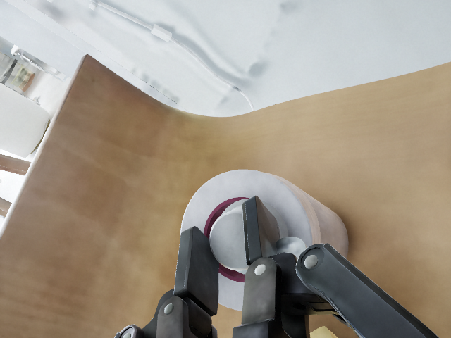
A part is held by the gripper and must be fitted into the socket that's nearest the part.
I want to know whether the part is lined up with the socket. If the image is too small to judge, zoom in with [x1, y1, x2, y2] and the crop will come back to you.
[170, 168, 340, 338]
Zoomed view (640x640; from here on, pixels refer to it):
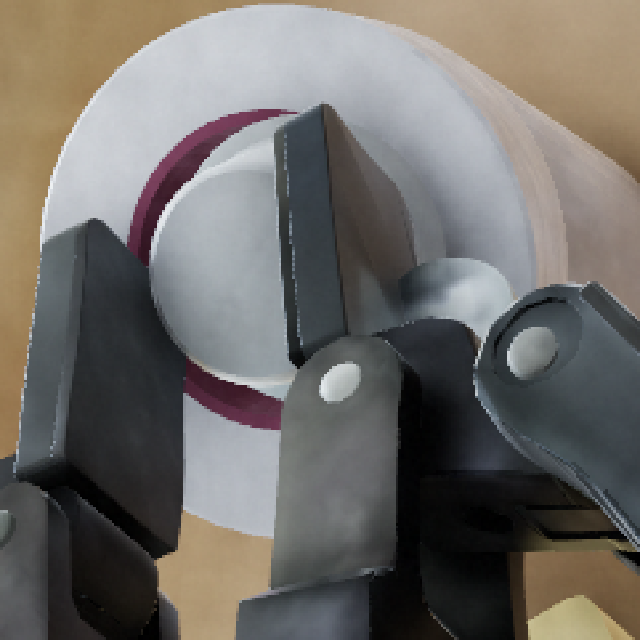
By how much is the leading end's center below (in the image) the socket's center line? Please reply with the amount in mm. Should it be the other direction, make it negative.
0.0
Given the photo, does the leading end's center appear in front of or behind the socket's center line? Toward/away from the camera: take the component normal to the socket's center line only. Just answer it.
in front
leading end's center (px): [306, 257]
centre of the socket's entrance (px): [269, 268]
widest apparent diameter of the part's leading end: 292 px
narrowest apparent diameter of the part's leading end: 269 px
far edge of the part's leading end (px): [179, 293]
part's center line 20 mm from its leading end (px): [255, 271]
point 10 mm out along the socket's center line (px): [243, 275]
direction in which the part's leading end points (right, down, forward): [0.38, 0.08, 0.92]
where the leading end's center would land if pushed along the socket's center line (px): [307, 256]
